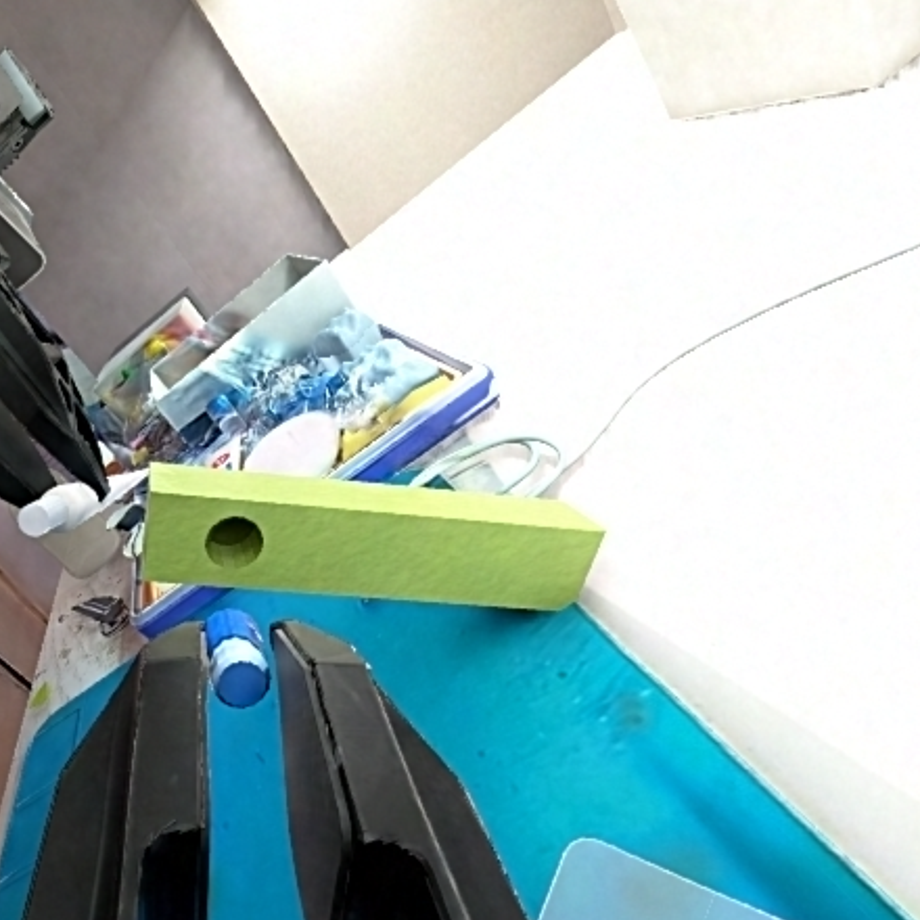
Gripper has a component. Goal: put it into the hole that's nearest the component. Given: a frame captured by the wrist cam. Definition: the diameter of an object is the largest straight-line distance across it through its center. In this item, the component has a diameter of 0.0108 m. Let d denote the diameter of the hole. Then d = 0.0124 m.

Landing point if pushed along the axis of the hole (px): x=214, y=563
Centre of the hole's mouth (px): x=234, y=543
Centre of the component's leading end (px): x=228, y=636
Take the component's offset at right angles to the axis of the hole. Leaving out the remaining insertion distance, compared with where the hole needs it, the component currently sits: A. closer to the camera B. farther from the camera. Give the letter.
B
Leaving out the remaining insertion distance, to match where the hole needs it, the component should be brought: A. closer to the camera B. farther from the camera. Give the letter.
A
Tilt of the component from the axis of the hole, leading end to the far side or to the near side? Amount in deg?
13° to the far side
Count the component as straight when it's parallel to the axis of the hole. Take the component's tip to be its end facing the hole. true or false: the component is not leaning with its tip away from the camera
false
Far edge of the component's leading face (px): x=235, y=664
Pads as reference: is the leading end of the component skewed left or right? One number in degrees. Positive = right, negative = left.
-3
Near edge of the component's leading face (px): x=222, y=608
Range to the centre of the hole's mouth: 14.0 cm
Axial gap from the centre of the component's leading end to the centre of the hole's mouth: 27.7 mm
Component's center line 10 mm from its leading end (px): x=235, y=659
